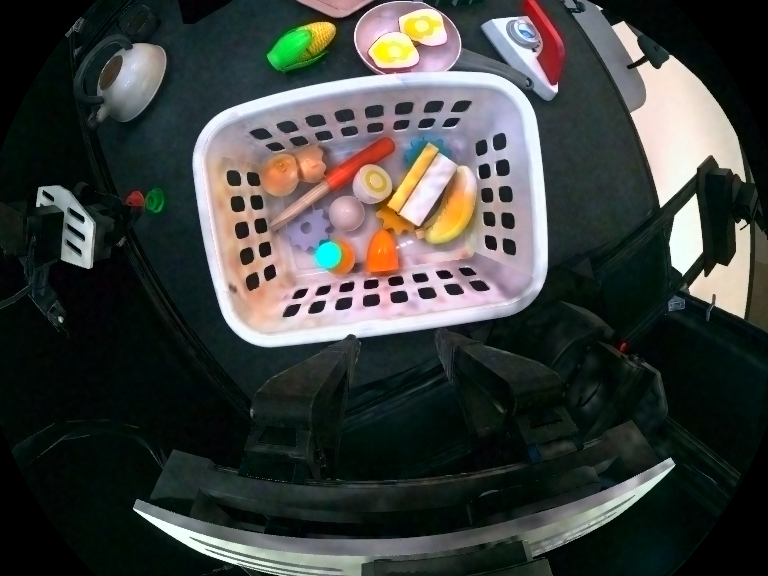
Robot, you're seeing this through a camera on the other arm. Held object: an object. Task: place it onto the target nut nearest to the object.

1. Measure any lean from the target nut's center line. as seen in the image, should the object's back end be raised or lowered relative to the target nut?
it should be raised.
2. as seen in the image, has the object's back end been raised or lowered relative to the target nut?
it's been lowered.
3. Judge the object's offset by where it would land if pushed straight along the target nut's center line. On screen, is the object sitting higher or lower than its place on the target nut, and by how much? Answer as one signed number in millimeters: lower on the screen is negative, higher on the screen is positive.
-2.9 mm
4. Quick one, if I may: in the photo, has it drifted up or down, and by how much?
Down, 2.9 mm
